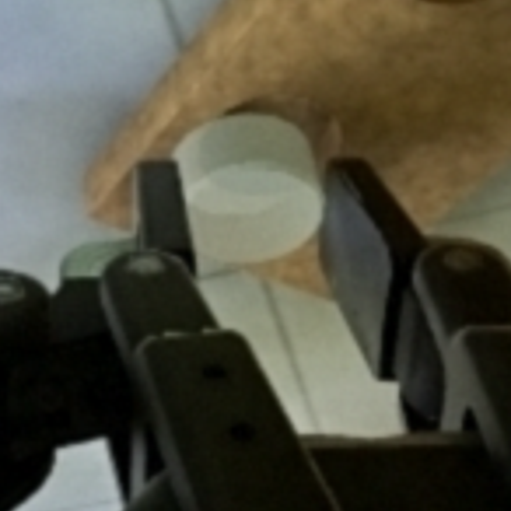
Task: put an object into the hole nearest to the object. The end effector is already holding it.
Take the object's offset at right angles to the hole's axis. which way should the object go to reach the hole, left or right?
right
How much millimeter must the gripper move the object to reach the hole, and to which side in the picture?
6.1 mm to the right
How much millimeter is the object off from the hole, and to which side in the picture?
6.1 mm to the left
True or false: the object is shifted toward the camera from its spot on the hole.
True
